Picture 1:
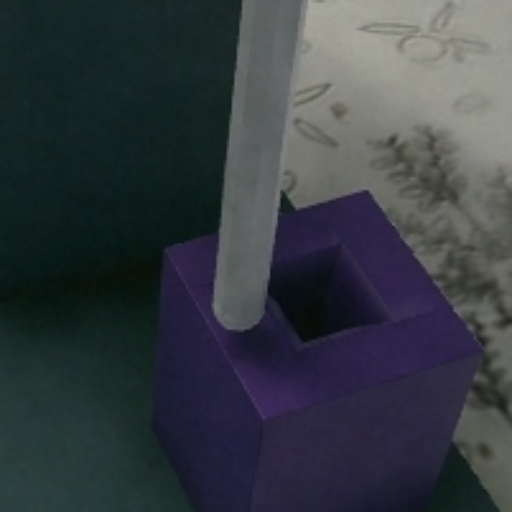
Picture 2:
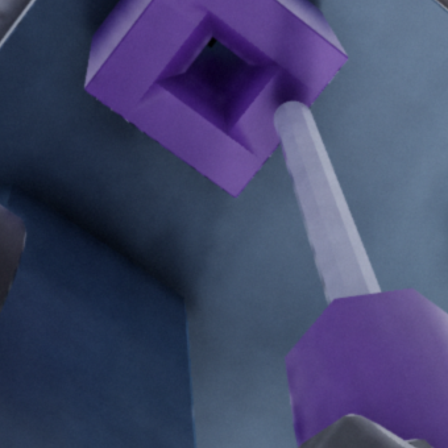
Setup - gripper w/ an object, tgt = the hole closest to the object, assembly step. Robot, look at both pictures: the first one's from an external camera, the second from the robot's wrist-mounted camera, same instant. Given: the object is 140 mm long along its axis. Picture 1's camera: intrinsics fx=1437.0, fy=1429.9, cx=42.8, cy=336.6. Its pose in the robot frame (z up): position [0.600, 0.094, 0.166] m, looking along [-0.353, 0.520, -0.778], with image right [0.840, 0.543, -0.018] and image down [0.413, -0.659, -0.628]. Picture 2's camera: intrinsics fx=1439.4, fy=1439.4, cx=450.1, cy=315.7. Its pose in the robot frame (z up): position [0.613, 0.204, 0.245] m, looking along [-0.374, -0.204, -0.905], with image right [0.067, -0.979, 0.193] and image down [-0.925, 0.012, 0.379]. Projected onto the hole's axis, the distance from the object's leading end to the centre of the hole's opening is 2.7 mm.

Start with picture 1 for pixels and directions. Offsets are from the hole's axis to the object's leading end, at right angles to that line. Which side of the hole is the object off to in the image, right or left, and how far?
Left, 8.1 mm
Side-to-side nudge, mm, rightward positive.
8.1 mm
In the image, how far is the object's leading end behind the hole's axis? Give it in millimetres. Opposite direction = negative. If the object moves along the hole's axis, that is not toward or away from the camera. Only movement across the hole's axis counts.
-7.7
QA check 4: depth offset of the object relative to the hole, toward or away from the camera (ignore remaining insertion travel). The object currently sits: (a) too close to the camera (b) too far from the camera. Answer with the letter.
a
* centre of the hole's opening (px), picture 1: x=319, y=296
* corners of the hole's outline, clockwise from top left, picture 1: x=250, y=274, x=340, y=247, x=389, y=319, x=295, y=348
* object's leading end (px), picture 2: x=291, y=115
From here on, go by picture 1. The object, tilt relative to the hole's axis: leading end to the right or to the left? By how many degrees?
0.7° right
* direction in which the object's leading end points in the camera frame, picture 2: [-0.19, -0.39, 0.90]
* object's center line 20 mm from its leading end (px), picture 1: x=252, y=186
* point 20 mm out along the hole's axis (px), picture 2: x=225, y=109
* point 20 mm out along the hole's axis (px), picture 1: x=345, y=165
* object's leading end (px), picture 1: x=236, y=321
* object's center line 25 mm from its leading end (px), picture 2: x=309, y=169
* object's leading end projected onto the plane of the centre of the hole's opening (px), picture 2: x=289, y=110
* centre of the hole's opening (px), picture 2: x=218, y=73
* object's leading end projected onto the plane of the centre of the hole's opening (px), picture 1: x=234, y=337
